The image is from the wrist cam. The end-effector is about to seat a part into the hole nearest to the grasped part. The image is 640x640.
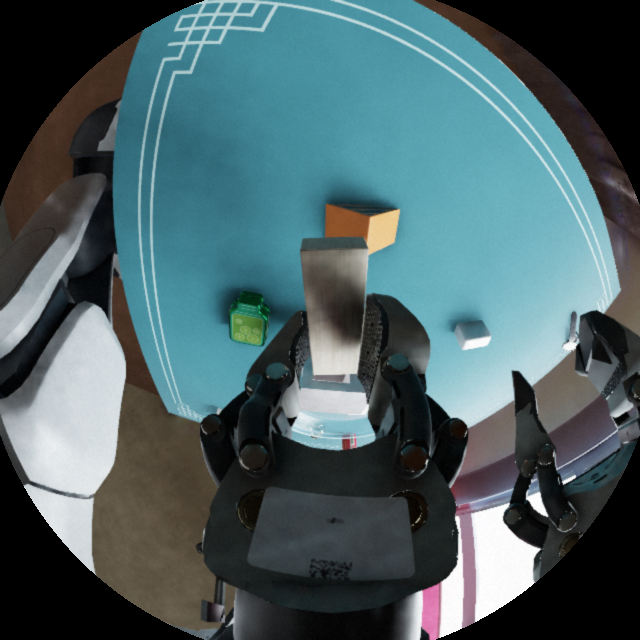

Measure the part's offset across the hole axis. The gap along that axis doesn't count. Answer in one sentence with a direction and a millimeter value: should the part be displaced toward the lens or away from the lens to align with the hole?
It should be displaced 11.3 mm away from the lens.
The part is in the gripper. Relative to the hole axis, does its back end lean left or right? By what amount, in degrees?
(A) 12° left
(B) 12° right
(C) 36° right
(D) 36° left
A
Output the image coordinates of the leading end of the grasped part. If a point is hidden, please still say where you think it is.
(334, 366)
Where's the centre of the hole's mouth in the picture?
(331, 373)
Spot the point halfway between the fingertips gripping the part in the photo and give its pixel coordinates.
(335, 315)
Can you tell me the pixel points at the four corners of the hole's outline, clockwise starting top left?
(313, 364), (349, 367), (350, 383), (312, 379)
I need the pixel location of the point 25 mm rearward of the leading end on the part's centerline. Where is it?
(334, 342)
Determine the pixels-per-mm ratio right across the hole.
1.2
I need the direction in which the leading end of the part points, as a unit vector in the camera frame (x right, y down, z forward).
[0.05, 0.75, 0.66]
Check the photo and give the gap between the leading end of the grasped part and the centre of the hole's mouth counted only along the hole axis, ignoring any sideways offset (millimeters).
25.9
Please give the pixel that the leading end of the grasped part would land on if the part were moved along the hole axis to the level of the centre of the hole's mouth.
(328, 384)
